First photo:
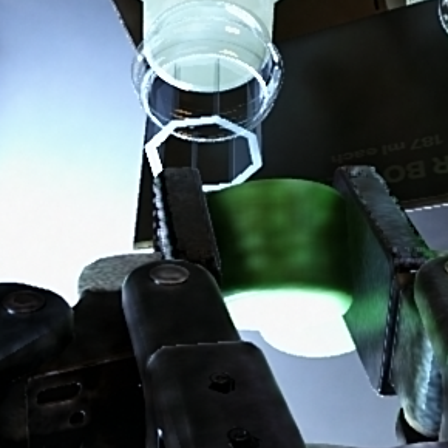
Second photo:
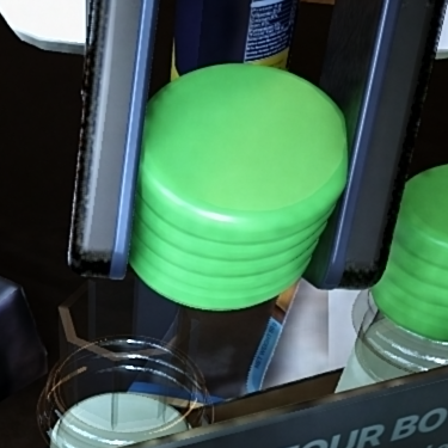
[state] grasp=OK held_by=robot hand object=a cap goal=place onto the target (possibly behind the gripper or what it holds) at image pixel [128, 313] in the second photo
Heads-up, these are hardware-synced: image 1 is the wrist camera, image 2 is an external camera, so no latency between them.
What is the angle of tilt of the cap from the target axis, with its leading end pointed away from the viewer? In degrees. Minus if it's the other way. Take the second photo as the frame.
16
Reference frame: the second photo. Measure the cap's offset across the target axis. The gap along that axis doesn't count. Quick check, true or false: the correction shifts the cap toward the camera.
True
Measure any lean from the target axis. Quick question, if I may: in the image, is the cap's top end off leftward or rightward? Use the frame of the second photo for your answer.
It is off 6° rightward.
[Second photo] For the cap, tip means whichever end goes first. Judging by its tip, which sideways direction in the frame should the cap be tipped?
Right
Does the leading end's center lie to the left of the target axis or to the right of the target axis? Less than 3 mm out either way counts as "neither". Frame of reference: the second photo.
right
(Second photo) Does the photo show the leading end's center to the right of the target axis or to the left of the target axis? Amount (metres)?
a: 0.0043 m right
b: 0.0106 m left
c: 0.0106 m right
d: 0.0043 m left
c
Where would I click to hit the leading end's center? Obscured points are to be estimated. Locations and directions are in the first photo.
(268, 207)
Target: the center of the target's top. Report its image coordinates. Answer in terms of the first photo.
(204, 156)
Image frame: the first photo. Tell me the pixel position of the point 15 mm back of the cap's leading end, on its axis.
(275, 295)
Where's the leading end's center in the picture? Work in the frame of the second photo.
(213, 234)
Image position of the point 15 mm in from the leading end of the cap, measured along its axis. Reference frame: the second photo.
(238, 152)
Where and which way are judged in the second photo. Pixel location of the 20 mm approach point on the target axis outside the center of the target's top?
(133, 191)
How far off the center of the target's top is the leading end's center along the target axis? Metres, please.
0.0120 m
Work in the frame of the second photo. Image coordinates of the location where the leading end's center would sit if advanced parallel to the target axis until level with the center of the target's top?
(204, 305)
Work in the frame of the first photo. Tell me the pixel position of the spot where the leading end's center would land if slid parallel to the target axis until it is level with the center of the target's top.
(267, 152)
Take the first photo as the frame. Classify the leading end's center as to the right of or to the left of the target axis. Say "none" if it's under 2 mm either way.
right
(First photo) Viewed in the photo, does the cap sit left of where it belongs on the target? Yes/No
No
